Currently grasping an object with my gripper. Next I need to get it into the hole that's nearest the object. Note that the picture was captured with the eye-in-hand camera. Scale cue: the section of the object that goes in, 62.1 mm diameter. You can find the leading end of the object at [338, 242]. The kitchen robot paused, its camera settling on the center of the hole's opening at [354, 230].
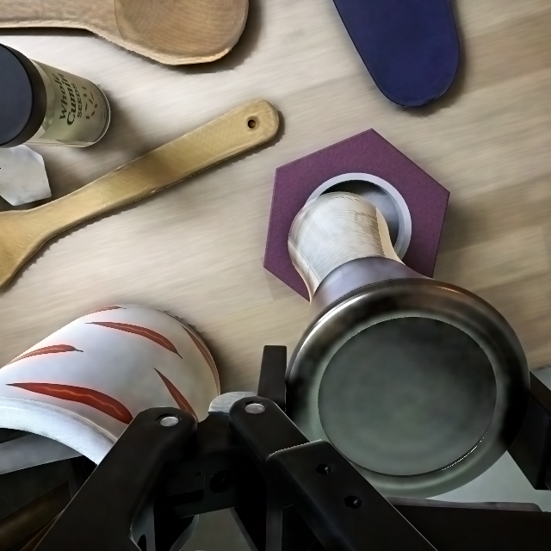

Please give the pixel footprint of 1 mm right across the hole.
1.6
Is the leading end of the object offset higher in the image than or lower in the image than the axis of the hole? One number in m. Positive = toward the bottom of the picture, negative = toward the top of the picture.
+0.006
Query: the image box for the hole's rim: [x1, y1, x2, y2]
[305, 179, 404, 278]
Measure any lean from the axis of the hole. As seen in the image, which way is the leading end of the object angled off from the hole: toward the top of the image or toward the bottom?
top
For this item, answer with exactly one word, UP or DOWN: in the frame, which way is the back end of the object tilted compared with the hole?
DOWN
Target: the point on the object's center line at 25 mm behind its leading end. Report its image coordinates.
[342, 251]
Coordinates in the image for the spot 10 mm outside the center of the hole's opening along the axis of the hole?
[356, 232]
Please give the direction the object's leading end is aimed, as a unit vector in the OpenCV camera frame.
[0.02, -0.28, 0.96]
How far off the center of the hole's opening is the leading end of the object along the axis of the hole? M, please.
Hard to tell from nearly end-on: probably 0.000 to 0.021 m. A side view would help.
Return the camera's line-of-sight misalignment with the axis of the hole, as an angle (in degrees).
9.9
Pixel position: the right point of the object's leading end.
[389, 242]
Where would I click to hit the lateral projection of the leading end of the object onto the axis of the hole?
[356, 232]
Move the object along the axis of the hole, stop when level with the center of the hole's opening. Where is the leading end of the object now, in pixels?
[336, 239]
